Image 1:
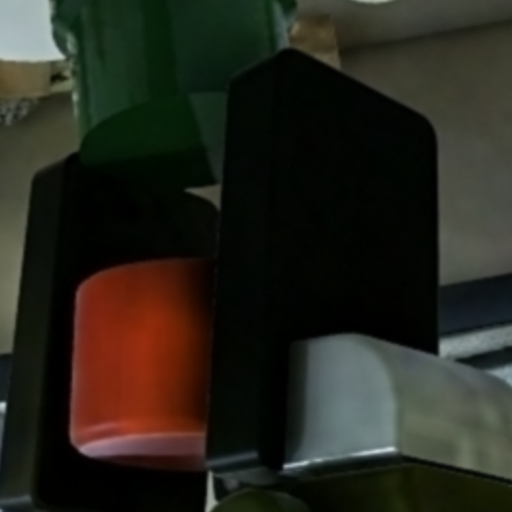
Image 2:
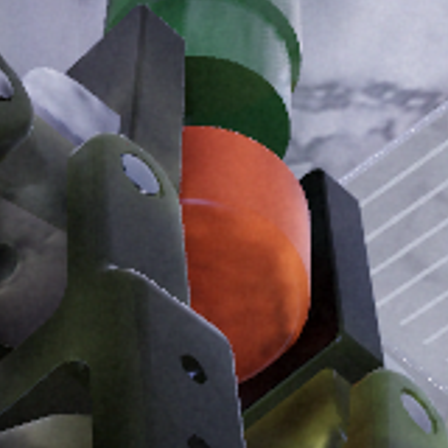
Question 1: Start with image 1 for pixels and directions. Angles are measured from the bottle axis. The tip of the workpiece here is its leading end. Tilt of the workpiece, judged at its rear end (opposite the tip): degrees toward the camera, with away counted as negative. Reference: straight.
-2°

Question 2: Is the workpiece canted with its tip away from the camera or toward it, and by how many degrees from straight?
Tip toward the camera, 2°

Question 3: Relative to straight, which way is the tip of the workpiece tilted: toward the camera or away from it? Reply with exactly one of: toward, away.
toward

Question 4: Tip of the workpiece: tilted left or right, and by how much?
Right by 8°

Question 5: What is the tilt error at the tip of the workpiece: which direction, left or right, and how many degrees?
Right, 8°

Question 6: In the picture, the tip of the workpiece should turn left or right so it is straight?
left
